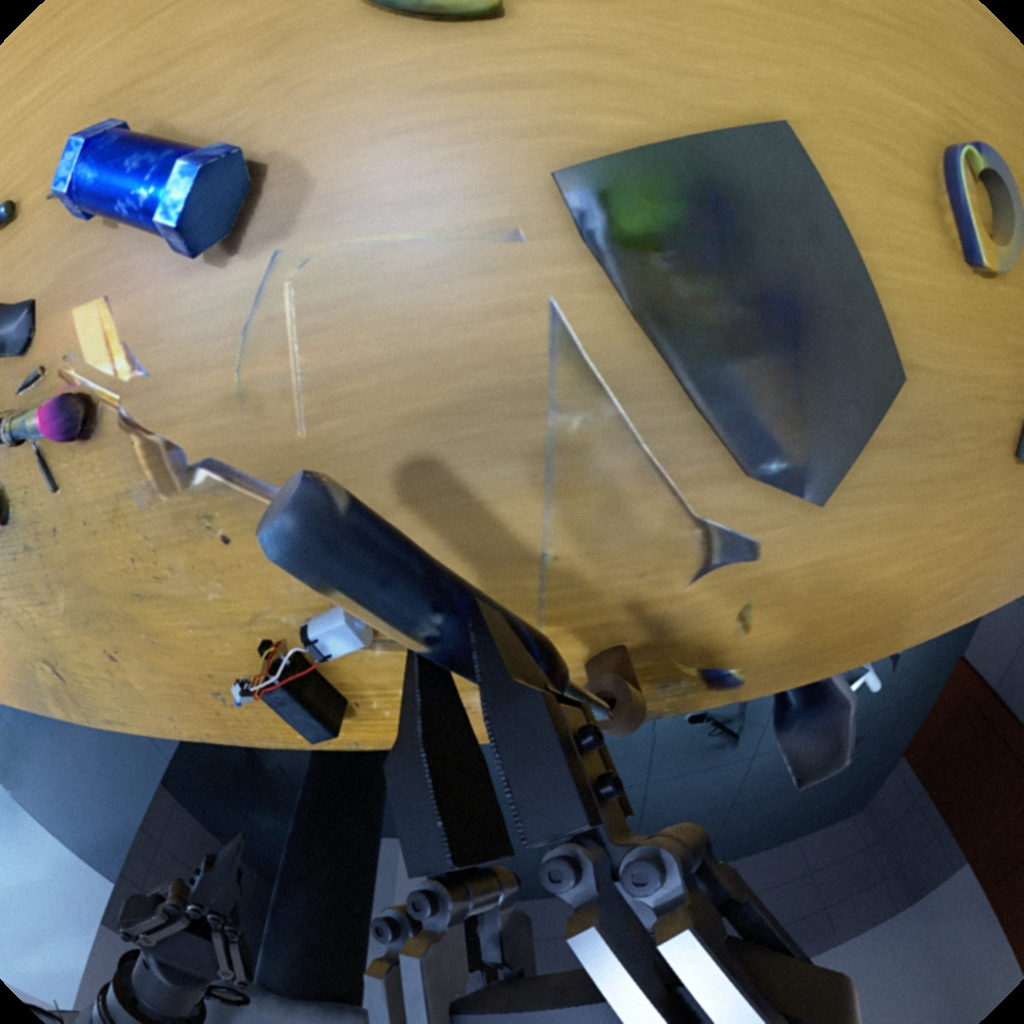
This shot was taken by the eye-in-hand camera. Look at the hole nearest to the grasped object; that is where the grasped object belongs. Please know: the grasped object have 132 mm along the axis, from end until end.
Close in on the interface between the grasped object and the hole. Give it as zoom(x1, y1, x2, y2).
zoom(570, 670, 690, 790)
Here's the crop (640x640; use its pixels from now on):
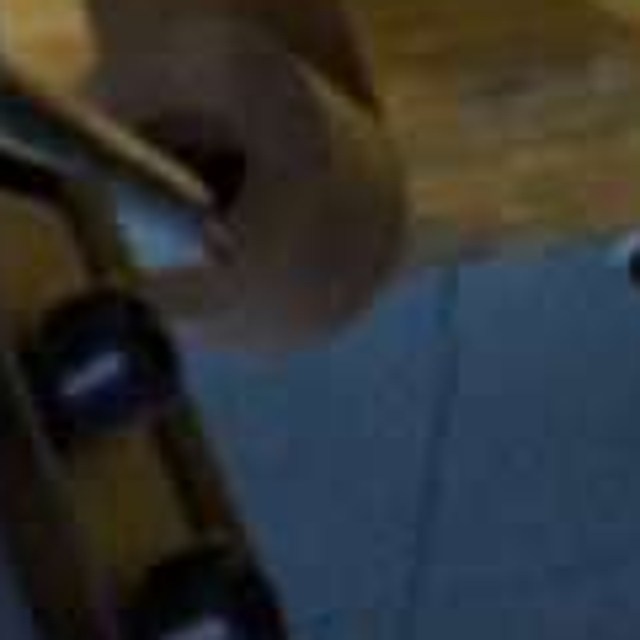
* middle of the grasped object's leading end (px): [228, 256]
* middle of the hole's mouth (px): [180, 168]
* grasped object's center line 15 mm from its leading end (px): [116, 194]
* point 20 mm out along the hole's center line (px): [74, 105]
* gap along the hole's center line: 2.4 mm
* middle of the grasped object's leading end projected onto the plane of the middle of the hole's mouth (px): [240, 261]

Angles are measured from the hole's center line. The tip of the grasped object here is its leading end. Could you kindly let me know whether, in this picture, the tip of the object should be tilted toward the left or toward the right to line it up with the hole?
The tip should be tilted toward the left.

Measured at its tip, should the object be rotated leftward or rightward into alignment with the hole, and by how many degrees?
Leftward, 9.0°

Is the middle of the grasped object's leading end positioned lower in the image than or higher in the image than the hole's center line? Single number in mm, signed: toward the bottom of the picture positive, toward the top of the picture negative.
+7.4

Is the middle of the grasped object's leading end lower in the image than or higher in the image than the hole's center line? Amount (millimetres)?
7.4 mm lower

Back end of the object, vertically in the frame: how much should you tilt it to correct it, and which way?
7.4°, down

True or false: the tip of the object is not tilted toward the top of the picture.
True
